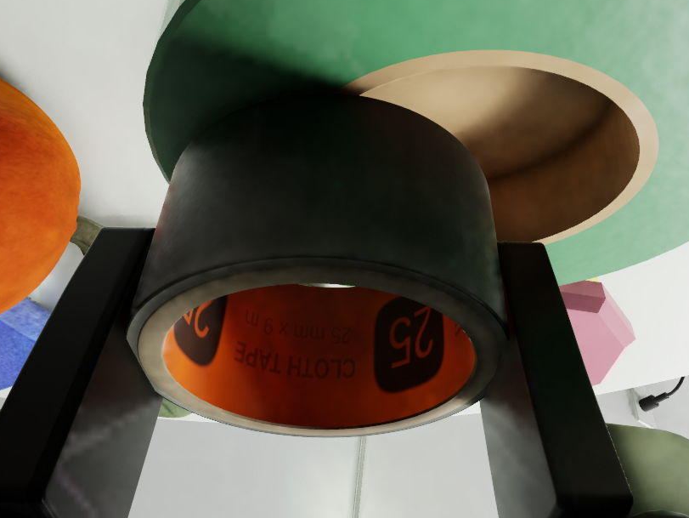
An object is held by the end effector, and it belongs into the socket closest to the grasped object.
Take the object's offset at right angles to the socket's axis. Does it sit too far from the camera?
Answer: Yes.

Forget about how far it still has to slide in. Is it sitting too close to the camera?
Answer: No

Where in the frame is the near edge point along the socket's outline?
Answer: (487, 61)

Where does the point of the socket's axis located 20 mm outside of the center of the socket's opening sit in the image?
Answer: (472, 307)

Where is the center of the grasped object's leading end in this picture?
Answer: (331, 216)

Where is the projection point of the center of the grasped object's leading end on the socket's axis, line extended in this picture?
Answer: (466, 205)

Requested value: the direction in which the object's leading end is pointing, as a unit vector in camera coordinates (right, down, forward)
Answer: [0.00, -0.78, 0.62]

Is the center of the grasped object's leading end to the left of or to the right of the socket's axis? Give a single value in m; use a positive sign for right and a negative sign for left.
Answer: -0.020

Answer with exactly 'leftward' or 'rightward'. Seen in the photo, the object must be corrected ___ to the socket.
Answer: rightward

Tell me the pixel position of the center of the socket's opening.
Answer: (465, 180)

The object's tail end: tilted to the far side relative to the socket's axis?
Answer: No

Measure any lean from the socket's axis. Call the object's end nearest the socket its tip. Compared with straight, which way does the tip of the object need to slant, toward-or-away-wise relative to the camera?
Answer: Toward the camera

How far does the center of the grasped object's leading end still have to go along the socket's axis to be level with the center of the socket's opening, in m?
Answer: 0.004 m

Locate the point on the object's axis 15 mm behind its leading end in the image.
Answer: (327, 300)

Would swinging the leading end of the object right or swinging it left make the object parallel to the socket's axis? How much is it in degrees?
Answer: 2° right

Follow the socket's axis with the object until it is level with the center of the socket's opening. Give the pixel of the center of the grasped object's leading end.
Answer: (333, 192)

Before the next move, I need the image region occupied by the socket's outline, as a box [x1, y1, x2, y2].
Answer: [302, 65, 639, 251]
